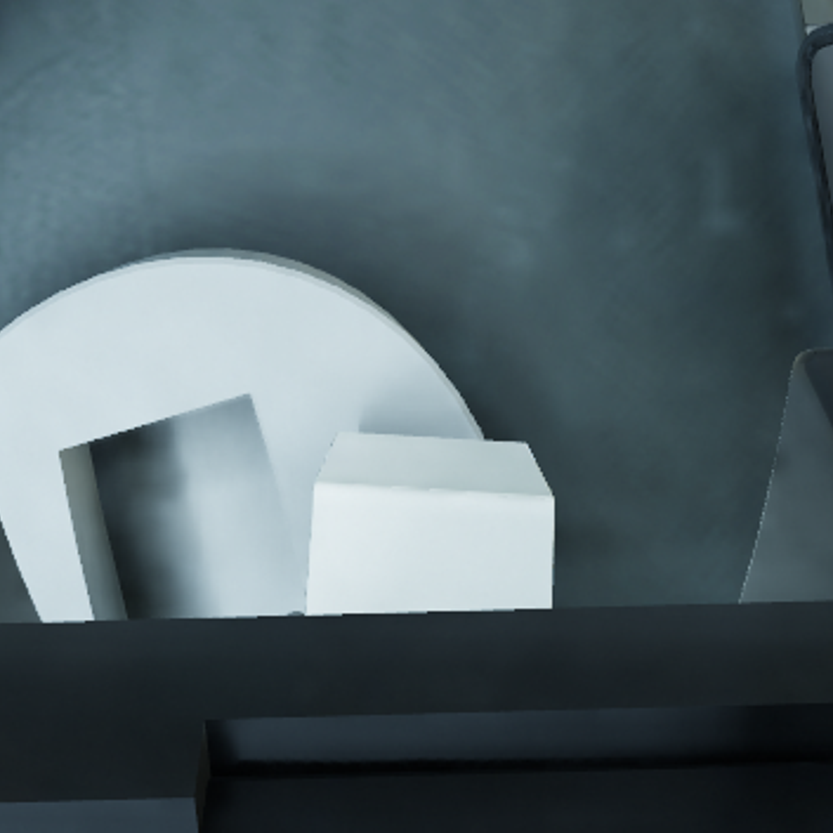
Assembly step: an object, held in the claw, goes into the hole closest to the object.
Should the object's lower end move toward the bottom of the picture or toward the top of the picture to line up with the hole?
up
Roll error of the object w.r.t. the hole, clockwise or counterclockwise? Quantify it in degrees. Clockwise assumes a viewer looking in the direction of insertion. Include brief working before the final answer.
Across its leading end, its midline runs from (326, 604) to (519, 616)
Matched to the hole, that would run from (330, 639) to (515, 582)
So it's rolled about 19° clockwise
=> clockwise, 19 degrees
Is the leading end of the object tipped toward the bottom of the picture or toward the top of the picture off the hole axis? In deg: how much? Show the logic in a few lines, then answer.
Leading end at (423, 610)
10 mm back along its center line: (423, 634)
If it were straight, that would be at (432, 638)
The difference has a component of 3.4 px toward the top of the picture
At about 10.45 px/mm, that's 3.4 / 10.45 = 0.3 mm
Its tail end leans asin(0.3 / 10) = 2° that way, so its leading end points toward the bottom of the picture
=> down, 2 degrees
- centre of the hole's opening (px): (195, 589)
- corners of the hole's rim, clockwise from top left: (54, 451), (253, 391), (340, 729), (135, 798)
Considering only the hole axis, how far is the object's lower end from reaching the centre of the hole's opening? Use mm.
Unclear when looking along the axis: roughly 0 to 10 mm. A side view would settle it.
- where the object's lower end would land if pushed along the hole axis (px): (417, 592)
